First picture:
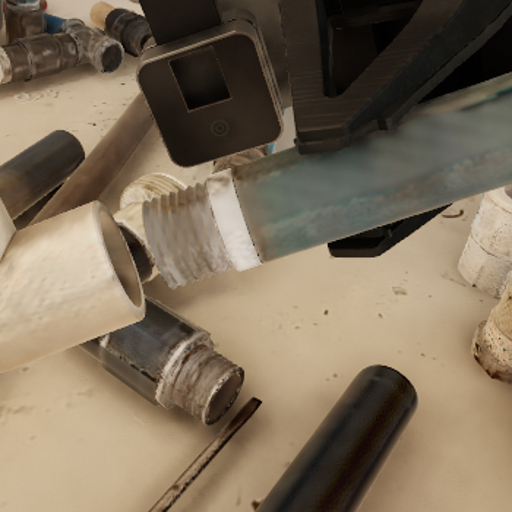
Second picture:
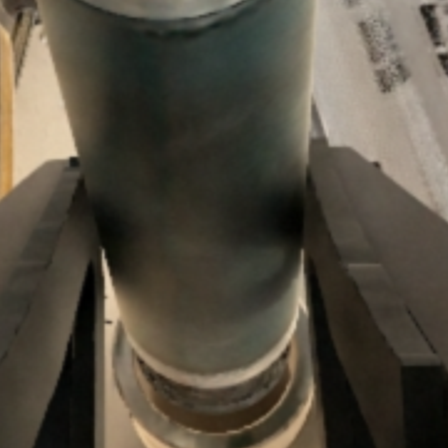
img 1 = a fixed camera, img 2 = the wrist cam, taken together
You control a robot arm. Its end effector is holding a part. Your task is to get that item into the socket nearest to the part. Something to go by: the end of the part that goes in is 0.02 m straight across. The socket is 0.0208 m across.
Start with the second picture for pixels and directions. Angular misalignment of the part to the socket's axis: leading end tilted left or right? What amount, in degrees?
0.0 degrees
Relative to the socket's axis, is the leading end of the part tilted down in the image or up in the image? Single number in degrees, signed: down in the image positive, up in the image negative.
5.4
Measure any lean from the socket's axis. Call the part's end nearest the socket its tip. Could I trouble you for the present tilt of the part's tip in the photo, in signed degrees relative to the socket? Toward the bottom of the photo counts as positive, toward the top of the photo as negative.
+5.4°
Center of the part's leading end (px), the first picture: (159, 244)
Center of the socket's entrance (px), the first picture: (121, 259)
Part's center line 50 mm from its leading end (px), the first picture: (387, 169)
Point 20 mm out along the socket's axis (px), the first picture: (208, 225)
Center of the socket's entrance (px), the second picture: (214, 351)
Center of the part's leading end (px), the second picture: (212, 337)
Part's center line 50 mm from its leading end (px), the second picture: (197, 184)
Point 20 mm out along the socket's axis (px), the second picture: (209, 318)
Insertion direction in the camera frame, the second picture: [0.10, 0.35, 0.93]
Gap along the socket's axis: 8.7 mm
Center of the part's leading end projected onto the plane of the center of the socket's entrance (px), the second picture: (214, 351)
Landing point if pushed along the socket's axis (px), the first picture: (121, 259)
